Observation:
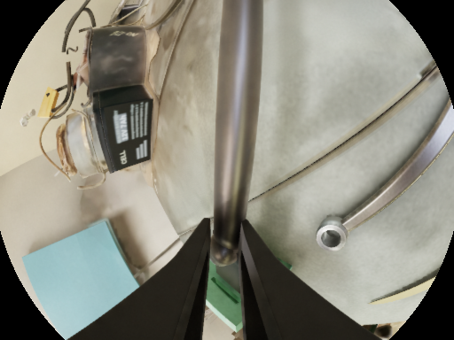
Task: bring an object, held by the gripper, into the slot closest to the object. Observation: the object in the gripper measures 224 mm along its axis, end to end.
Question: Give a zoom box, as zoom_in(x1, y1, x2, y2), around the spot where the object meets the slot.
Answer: zoom_in(140, 170, 310, 340)
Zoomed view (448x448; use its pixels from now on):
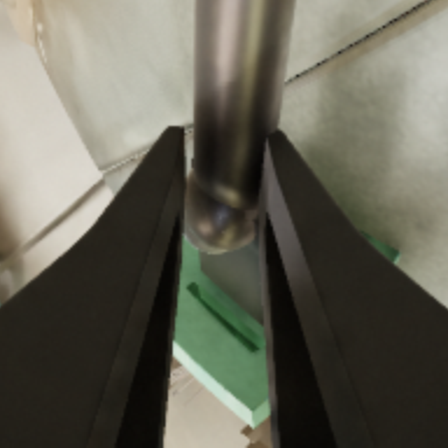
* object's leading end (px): (233, 299)
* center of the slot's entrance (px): (222, 316)
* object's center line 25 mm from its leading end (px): (236, 261)
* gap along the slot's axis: 0.0025 m
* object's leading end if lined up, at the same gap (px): (221, 313)
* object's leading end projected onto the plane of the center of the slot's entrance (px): (234, 302)

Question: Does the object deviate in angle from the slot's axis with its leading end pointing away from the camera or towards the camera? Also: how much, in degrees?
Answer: 1° away

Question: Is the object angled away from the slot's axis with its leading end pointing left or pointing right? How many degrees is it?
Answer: 5° left

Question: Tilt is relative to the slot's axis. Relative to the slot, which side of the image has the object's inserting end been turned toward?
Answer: Left

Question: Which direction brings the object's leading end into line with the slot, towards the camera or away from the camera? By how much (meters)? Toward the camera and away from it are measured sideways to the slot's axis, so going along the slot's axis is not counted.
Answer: 0.0046 m towards

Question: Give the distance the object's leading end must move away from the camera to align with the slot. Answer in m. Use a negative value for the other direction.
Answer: -0.0046
